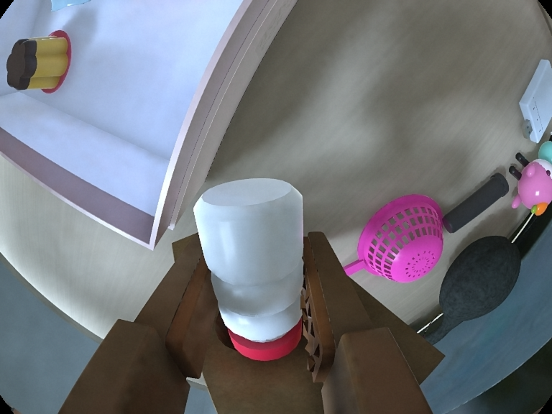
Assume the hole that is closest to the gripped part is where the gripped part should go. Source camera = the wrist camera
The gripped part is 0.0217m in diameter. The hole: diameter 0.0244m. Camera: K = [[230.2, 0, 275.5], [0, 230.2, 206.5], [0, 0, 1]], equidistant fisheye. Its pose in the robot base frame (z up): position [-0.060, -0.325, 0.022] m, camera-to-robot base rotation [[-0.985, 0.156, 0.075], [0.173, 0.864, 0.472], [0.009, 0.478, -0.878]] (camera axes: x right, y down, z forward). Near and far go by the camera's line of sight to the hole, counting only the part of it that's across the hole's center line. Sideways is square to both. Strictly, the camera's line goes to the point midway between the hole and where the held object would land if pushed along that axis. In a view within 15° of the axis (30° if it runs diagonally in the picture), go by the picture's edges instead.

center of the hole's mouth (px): (249, 320)
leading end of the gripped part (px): (266, 333)
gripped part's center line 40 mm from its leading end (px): (248, 208)
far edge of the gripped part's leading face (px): (255, 311)
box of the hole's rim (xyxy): [215, 293, 284, 351]
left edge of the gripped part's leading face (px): (232, 343)
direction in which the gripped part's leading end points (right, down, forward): [0.07, 0.93, 0.36]
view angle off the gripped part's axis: 38°
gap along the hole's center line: 4.2 mm
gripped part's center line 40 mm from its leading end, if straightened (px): (223, 222)
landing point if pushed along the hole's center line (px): (269, 339)
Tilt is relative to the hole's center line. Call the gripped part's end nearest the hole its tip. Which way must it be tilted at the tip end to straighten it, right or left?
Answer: right
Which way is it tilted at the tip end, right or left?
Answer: left
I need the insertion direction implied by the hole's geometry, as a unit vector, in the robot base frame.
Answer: [0.00, 1.00, 0.00]
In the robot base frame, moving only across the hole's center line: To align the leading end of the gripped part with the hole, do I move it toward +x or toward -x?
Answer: +x
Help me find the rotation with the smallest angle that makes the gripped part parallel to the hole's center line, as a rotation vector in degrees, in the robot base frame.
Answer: [-7, 0, 6]
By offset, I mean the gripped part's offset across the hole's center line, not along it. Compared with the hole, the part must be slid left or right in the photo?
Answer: Left
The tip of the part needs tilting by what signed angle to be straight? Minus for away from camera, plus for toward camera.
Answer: -4°
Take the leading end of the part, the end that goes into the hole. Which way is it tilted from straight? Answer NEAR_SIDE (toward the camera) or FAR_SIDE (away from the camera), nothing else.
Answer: NEAR_SIDE
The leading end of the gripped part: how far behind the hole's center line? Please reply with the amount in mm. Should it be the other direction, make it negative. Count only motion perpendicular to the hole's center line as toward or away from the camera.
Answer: -10.5
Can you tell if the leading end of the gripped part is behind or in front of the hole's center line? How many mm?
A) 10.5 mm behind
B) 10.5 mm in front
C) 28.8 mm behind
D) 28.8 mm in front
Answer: B
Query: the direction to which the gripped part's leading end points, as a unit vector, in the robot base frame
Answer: [0.11, 0.99, 0.13]
